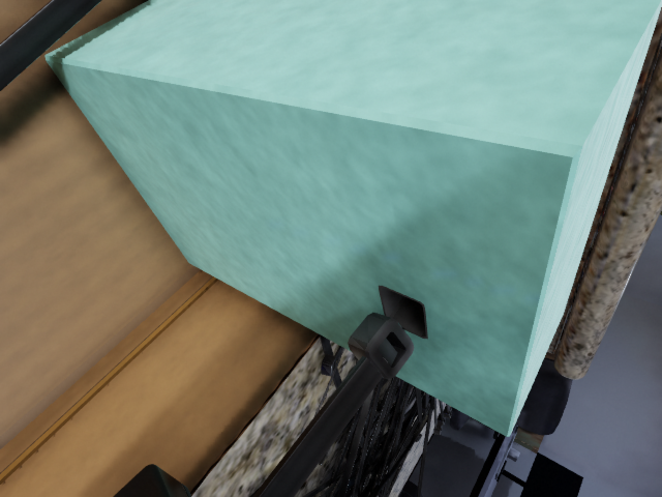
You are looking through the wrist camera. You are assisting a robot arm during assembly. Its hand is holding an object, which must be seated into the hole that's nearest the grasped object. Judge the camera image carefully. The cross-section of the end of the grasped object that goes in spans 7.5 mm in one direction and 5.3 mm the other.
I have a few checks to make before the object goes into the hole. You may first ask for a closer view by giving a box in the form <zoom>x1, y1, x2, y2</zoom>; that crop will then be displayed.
<zoom>180, 207, 470, 497</zoom>
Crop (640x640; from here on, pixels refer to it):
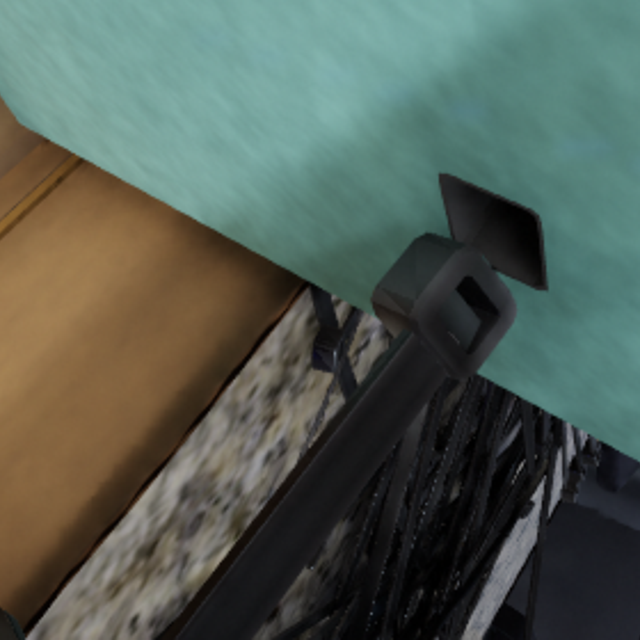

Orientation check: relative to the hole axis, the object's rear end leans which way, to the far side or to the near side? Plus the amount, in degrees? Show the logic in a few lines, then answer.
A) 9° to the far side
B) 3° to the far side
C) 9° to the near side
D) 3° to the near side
Leading end at [477, 263]
20 mm back along its center line: [285, 514]
If it were straight, that would be at [301, 526]
The difference has a component of 2.0 px to the far side
At about 2.04 px/mm, that's 2.0 / 2.04 = 1.0 mm
Its rear end leans asin(1.0 / 20) = 3° that way, so its leading end points to the near side
Answer: B

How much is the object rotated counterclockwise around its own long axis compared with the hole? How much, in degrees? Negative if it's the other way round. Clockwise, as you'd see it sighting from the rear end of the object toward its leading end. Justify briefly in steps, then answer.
Across its leading end, its midline runs from [450, 226] to [502, 299]
Matched to the hole, that would run from [470, 234] to [483, 290]
So it's rolled about 27° counterclockwise
Answer: 27

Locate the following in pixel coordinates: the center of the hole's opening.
[493, 233]

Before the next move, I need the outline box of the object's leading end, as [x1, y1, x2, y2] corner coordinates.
[425, 221, 529, 307]

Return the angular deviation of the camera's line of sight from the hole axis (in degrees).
64°

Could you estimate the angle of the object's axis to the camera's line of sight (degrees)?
69°

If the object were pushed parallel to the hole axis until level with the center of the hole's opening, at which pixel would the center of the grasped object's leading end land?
[496, 235]
